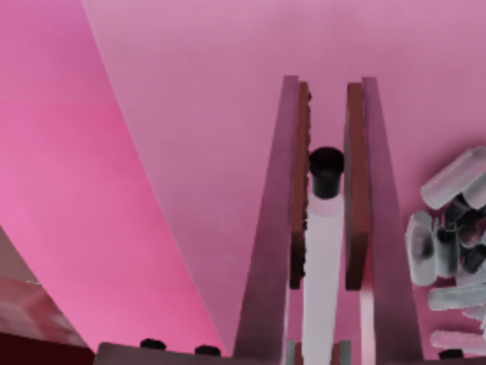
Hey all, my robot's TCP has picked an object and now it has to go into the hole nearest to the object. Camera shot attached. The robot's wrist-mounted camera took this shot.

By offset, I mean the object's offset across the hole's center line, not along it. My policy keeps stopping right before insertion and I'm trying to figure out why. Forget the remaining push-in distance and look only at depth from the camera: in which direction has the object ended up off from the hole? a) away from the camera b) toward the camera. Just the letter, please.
a
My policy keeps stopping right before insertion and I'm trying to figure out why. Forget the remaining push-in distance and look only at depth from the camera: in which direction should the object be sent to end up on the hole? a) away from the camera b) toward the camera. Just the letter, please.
b
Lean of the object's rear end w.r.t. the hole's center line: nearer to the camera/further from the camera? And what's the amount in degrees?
3 degrees nearer
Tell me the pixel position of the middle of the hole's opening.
(325, 203)
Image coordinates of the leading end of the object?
(326, 188)
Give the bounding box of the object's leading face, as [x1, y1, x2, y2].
[311, 177, 340, 199]
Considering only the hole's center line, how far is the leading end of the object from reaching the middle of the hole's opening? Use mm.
2.7 mm
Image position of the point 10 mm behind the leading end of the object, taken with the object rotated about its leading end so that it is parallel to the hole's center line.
(327, 160)
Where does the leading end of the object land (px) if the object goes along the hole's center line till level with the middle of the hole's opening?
(325, 195)
